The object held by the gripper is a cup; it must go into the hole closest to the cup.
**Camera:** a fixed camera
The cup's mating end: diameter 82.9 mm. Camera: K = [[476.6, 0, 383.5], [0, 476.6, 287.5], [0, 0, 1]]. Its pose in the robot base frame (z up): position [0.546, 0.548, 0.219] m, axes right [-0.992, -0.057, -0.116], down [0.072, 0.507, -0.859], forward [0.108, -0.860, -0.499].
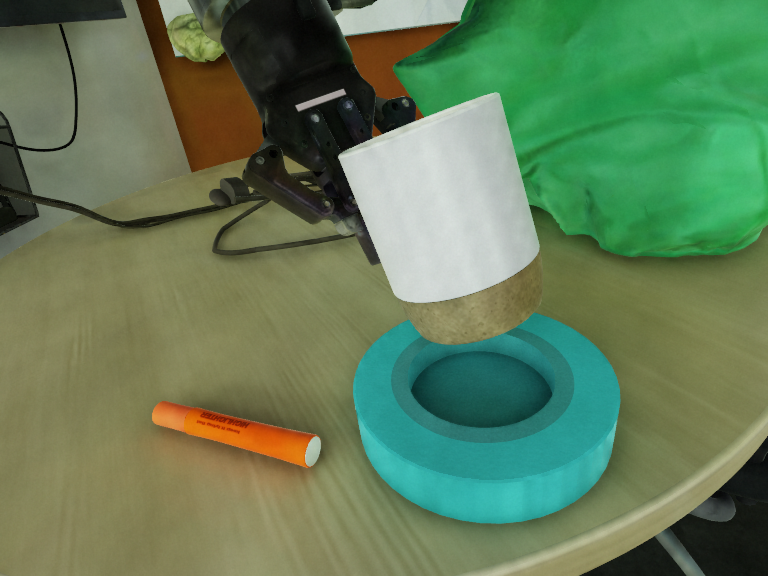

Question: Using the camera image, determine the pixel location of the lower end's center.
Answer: (478, 312)

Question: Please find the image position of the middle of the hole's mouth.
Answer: (479, 373)

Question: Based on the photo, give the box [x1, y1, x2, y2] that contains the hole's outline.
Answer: [407, 331, 555, 427]

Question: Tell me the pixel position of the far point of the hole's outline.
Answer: (478, 330)

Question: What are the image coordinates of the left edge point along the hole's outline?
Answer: (408, 372)

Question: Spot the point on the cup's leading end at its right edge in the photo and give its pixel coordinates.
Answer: (542, 295)

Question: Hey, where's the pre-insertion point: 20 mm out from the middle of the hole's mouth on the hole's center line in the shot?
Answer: (478, 345)

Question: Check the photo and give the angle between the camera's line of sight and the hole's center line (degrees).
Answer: 49.3°

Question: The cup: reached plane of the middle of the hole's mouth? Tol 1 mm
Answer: No

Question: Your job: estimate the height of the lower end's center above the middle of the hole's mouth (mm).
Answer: 28 mm

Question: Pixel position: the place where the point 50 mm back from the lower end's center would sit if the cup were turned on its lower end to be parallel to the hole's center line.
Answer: (477, 235)

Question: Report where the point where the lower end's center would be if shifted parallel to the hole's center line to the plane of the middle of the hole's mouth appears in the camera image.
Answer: (479, 348)

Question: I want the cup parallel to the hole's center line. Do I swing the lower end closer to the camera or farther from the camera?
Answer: Farther

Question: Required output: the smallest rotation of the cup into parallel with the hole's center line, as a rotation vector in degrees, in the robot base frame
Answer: [-9, -15, 0]

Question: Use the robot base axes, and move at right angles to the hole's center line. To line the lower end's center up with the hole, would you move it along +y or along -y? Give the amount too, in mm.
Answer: +y, 23 mm

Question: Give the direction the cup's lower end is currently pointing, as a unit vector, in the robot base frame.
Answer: [-0.25, 0.15, -0.96]

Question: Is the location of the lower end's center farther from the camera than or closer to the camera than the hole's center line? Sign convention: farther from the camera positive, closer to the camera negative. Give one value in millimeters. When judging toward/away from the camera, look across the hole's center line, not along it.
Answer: +23

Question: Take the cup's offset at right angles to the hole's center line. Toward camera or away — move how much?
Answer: 23 mm toward the camera.

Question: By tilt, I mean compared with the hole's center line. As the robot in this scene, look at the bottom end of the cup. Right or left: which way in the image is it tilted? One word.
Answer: right

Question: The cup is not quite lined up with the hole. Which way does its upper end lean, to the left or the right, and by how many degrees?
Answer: To the left, 15.5°

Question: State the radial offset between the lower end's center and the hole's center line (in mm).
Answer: 23 mm
